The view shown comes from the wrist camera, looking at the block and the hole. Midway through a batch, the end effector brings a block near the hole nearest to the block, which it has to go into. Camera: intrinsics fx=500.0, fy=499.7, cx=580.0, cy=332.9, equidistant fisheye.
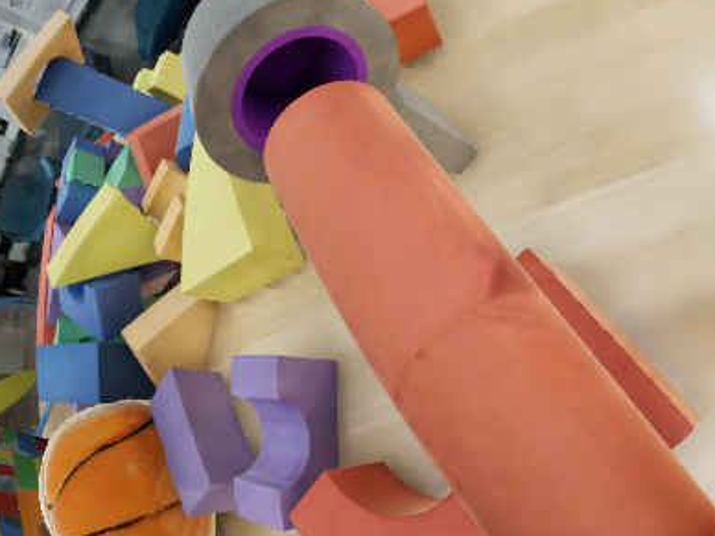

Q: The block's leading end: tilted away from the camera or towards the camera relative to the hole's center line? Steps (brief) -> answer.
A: If it were straight, the block would be seen about 39° from end-on
It's seen about 43° from end-on
Its tail end leans 43 - 39 = 4° away from the camera, so its leading end points towards the camera
Answer: towards
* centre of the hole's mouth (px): [301, 94]
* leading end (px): [328, 140]
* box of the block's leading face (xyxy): [263, 79, 389, 193]
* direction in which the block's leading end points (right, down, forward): [-0.61, -0.76, 0.21]
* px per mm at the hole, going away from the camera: 2.6
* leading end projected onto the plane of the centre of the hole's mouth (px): [300, 94]
